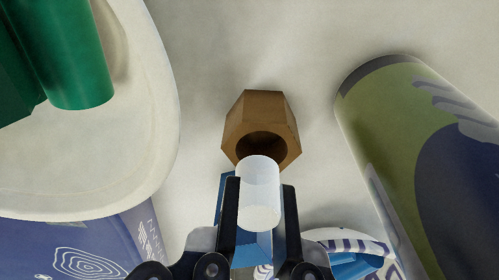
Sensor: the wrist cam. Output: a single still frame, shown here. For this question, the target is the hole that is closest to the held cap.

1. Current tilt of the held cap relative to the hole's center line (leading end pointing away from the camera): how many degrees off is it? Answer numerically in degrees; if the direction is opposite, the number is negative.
3.6
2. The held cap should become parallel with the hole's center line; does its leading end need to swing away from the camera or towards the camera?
towards
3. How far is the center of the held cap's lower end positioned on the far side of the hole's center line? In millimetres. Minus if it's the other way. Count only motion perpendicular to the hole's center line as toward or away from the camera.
14.2
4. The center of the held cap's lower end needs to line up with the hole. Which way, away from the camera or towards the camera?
towards
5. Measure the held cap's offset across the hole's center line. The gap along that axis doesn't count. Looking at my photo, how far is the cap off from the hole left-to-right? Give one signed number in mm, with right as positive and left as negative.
-2.4 mm
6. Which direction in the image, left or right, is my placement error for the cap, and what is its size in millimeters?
Left, 2.4 mm
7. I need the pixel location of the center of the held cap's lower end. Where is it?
(257, 171)
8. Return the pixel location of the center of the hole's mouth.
(261, 151)
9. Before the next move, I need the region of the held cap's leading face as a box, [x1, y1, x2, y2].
[235, 154, 279, 186]
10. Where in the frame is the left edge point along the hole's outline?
(235, 151)
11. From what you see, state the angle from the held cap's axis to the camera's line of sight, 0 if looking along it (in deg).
44.4°
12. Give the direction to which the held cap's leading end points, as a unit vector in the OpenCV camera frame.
[0.02, -0.60, 0.80]
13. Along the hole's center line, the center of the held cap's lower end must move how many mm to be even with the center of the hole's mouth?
1.4 mm
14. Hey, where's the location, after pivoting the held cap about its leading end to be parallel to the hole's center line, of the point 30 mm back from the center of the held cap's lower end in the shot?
(256, 219)
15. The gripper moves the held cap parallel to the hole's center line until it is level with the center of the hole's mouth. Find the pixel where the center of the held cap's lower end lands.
(257, 169)
